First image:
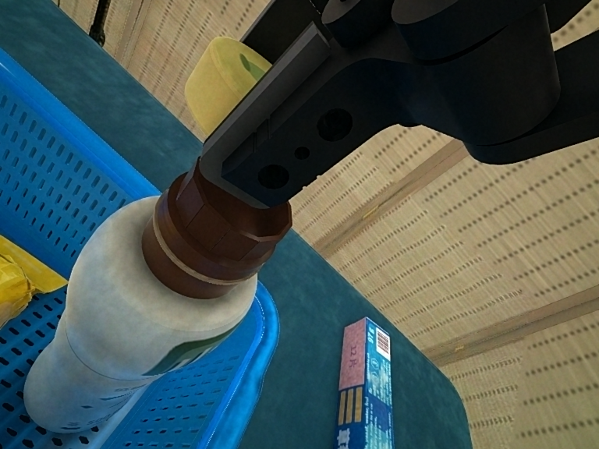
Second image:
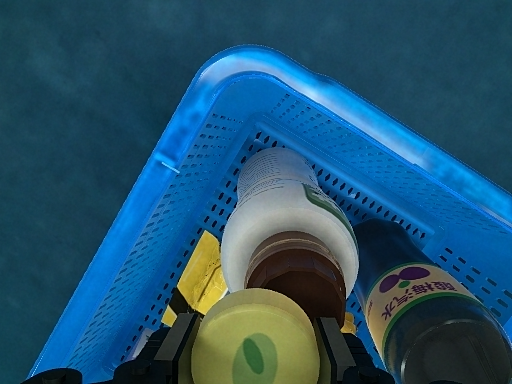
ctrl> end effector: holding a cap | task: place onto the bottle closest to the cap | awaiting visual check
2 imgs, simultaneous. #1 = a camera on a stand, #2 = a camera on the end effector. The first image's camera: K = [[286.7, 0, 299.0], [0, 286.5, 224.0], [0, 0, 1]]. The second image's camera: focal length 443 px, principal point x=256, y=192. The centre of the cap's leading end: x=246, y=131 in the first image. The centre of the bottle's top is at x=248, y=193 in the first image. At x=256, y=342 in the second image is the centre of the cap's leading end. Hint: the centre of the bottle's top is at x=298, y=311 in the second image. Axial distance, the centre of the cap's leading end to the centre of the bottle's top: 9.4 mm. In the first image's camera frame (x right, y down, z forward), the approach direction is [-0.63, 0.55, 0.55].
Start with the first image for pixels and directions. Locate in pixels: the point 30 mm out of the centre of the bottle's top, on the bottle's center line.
x=314, y=118
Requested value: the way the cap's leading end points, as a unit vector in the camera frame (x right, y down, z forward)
[-0.67, 0.54, 0.50]
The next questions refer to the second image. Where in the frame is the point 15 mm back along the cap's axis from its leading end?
x=254, y=367
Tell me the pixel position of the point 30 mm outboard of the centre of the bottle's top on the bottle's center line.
x=307, y=361
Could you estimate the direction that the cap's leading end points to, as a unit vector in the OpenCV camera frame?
[0.03, -0.16, 0.99]
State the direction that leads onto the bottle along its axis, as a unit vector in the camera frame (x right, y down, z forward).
[0.01, -0.22, 0.98]
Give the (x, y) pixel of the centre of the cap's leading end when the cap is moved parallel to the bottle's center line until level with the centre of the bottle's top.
x=256, y=328
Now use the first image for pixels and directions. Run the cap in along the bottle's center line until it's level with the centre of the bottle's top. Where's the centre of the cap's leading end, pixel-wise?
x=230, y=152
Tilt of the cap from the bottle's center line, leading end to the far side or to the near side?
near side
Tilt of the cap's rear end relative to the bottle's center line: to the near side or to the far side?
far side
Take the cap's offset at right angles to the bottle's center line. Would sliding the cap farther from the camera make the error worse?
Yes
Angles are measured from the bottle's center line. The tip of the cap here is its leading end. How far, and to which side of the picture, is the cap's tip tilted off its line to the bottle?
3° to the left
